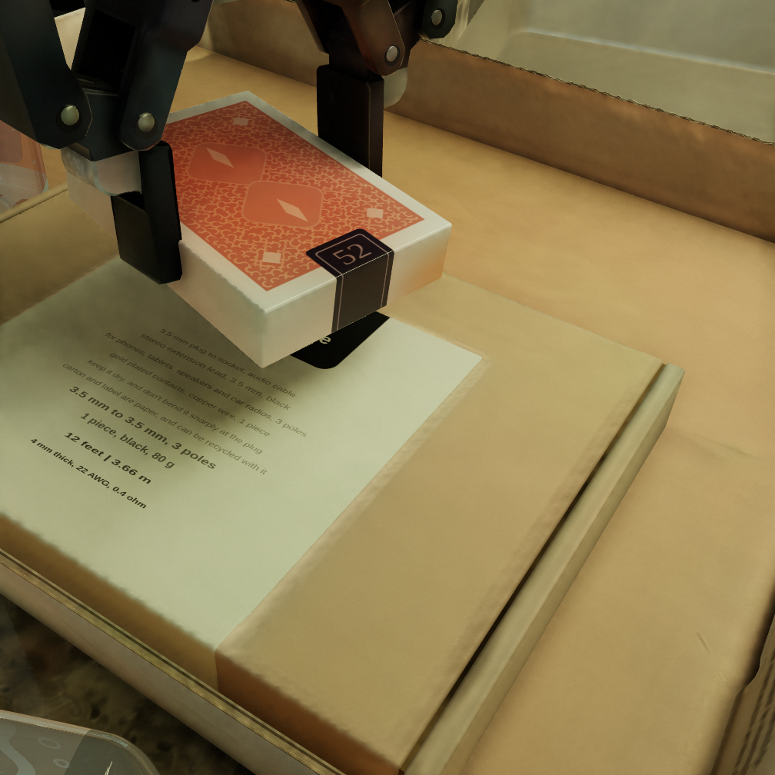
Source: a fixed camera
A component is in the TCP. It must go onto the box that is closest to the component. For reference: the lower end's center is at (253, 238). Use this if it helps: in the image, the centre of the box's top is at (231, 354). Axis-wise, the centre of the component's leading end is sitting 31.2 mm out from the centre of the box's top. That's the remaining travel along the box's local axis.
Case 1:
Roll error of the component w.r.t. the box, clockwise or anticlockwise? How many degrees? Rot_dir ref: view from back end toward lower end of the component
Clockwise, 14°
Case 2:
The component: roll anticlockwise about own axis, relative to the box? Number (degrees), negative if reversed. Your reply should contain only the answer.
-14
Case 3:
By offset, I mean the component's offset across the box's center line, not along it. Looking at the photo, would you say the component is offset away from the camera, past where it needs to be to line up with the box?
Yes
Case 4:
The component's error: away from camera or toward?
Away from the camera.
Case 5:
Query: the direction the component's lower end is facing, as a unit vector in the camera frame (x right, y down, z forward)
[-0.12, 0.72, 0.68]
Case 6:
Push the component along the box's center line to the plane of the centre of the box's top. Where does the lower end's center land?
(256, 323)
